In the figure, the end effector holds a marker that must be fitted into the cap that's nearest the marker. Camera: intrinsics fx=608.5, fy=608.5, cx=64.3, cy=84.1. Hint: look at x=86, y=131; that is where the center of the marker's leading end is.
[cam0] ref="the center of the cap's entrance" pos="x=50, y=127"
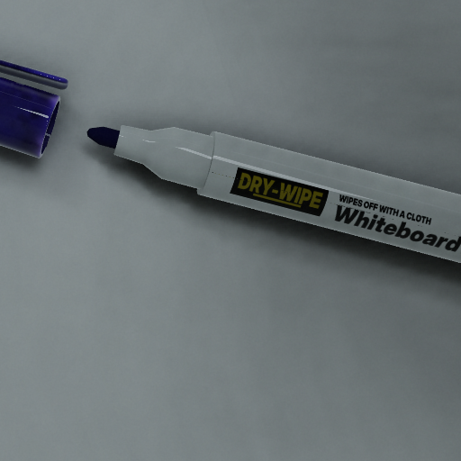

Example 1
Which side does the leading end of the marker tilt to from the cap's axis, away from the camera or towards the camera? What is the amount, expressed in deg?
Towards, 0.5°
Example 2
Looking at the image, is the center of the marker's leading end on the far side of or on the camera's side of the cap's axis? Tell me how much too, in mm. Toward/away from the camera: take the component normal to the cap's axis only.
Unclear from this view: somewhere between 8.0 mm to the camera's side and 2.0 mm to the far side. A closer look or another angle would help.
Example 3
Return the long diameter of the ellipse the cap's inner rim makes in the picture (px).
56 px
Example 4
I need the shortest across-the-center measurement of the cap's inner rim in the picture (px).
6 px
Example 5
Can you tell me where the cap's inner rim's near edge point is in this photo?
x=47, y=126
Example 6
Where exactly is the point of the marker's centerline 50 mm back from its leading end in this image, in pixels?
x=298, y=186
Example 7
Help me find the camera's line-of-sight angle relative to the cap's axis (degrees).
84.2°
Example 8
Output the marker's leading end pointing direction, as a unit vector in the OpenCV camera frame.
[-0.97, -0.24, 0.09]
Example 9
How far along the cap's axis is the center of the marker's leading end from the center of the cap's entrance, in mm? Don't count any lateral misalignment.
8.5 mm
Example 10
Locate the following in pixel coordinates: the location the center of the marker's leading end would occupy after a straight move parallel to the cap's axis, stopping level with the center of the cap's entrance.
x=52, y=120
